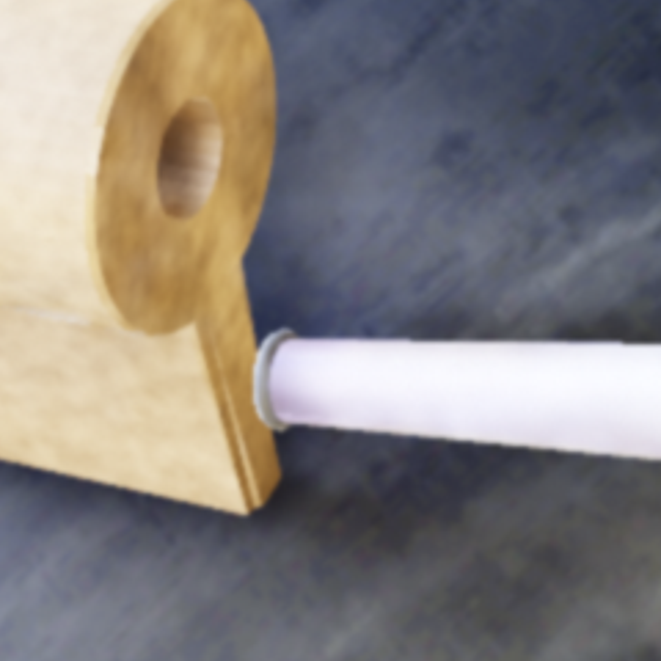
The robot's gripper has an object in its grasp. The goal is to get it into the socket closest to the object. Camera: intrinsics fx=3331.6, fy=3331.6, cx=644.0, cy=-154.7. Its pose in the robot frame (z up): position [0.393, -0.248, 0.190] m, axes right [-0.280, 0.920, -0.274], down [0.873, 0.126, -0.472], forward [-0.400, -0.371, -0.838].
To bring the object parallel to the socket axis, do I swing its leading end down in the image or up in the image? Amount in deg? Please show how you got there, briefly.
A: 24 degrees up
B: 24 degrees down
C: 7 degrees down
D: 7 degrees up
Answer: Leading end at (275, 379)
20 mm back along its center line: (574, 397)
If it were straight, that would be at (571, 441)
The difference has a component of 44.1 px up in the image
At about 17.1 px/mm, that's 44.1 / 17.1 = 2.6 mm
Its rear end leans asin(2.6 / 20) = 7° that way, so its leading end points down in the image
Final answer: D
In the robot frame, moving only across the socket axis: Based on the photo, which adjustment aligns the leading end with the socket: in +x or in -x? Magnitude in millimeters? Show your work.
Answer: Move down in the image ≈ -12.3 mm, along [0.96, 0.00, -0.28]
Move away from the camera ≈ 1.6 mm, along [-0.28, 0.00, -0.96]
x: -12.3 × 0.96 + 1.6 × -0.28 = -12.3 mm
Final answer: -x, 12.3 mm
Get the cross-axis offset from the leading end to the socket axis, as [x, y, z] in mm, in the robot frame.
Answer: [-12.3, 0.0, 1.9]
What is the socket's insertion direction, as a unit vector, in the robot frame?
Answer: [0.00, -1.00, 0.00]
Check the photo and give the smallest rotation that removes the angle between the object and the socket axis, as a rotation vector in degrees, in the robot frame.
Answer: [-4, 0, -7]
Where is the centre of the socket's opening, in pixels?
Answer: (189, 159)
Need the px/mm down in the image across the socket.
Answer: 15.8
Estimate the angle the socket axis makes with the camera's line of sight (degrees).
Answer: 61 degrees
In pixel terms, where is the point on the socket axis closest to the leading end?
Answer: (328, 184)
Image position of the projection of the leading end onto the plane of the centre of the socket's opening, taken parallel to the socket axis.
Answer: (135, 349)
